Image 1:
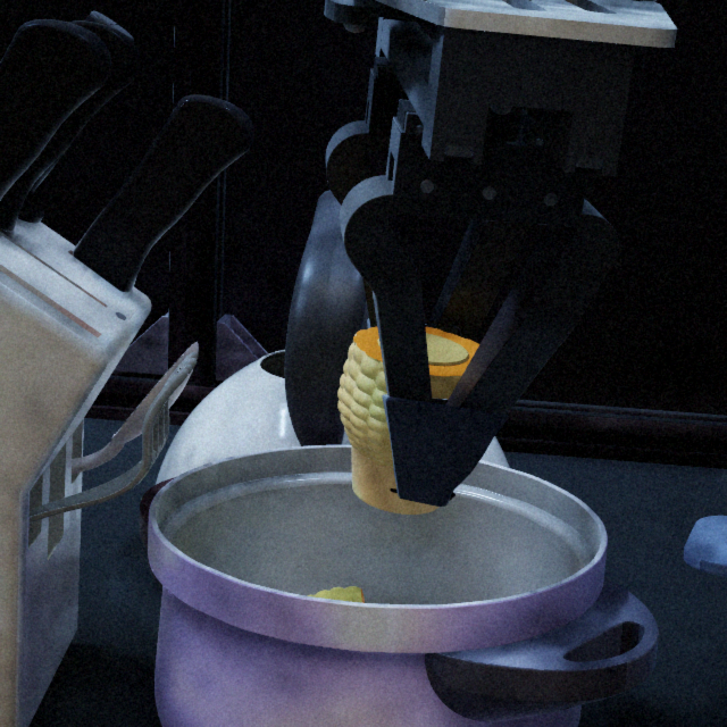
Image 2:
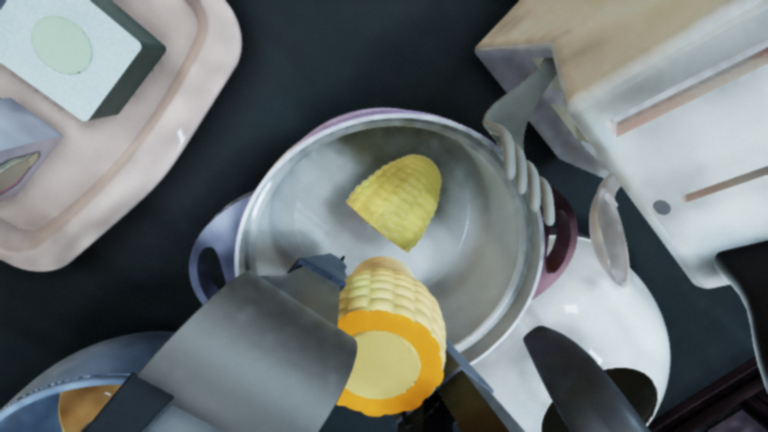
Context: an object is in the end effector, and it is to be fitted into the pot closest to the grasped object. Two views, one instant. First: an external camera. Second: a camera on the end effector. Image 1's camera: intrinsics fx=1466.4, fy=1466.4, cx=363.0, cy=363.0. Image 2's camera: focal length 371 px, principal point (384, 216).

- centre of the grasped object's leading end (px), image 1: (397, 494)
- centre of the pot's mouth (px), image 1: (378, 518)
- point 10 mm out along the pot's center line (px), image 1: (380, 479)
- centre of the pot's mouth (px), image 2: (395, 271)
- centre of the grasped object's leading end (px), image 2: (382, 284)
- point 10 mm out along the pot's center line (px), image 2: (400, 286)
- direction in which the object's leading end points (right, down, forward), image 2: [0.03, -0.37, 0.93]
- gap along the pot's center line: 0.8 cm
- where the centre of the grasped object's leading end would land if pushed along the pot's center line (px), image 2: (379, 273)
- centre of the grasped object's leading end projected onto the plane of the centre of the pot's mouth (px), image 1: (395, 524)

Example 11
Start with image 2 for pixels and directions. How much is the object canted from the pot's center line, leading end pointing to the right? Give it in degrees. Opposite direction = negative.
9

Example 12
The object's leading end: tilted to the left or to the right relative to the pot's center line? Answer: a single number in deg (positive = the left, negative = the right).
-9

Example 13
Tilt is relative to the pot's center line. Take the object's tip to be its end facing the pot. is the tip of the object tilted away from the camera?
yes
